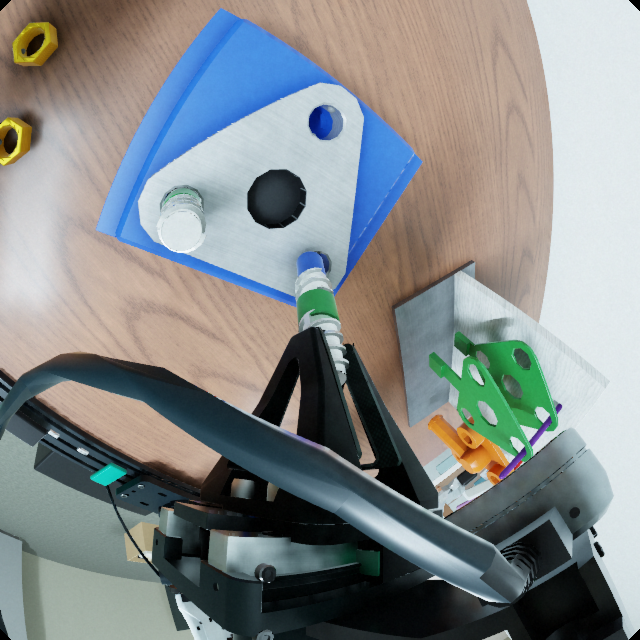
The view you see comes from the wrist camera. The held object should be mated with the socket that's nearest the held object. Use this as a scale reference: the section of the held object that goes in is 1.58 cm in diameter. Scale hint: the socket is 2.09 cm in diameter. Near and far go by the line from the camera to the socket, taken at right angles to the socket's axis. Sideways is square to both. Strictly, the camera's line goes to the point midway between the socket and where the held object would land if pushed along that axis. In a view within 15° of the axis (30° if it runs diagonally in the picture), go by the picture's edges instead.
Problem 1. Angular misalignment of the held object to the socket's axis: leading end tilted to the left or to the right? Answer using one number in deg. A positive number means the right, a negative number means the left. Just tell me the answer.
20
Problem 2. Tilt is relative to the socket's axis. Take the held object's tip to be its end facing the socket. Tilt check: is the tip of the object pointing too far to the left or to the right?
right
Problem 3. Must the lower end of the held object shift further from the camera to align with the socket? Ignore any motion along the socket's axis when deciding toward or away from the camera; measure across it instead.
Yes
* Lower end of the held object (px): (309, 259)
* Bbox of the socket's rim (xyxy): [298, 251, 330, 283]
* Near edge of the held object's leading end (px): (301, 252)
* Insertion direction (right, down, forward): [-0.40, -0.53, 0.75]
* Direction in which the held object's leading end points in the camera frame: [-0.11, -0.72, 0.69]
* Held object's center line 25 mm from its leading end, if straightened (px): (326, 277)
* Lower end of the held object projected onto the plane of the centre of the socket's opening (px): (306, 257)
